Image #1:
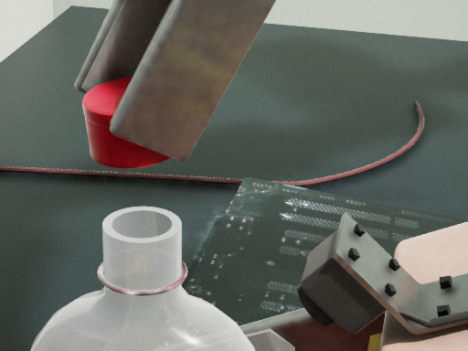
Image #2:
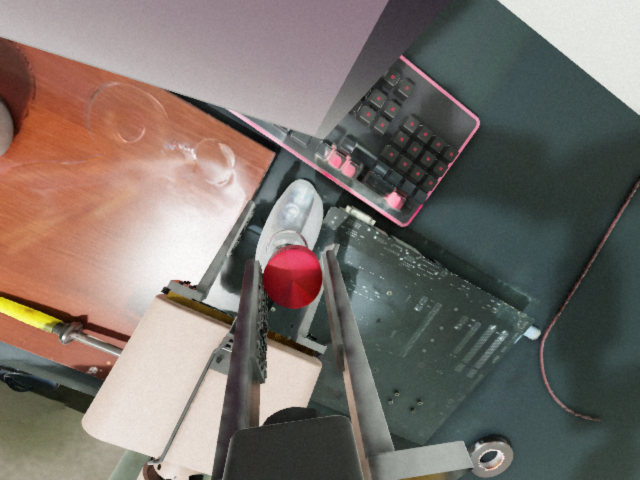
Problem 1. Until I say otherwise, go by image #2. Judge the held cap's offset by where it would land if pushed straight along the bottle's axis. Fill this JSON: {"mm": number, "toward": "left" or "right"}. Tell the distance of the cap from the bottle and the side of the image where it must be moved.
{"mm": 4.8, "toward": "left"}
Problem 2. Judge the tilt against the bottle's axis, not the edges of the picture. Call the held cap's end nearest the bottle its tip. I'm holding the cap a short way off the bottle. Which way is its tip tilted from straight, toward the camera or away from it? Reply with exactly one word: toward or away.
away
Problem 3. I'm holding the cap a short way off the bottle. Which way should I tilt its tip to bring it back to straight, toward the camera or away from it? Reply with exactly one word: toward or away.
toward
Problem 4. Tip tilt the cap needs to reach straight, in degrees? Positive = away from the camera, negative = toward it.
-8°
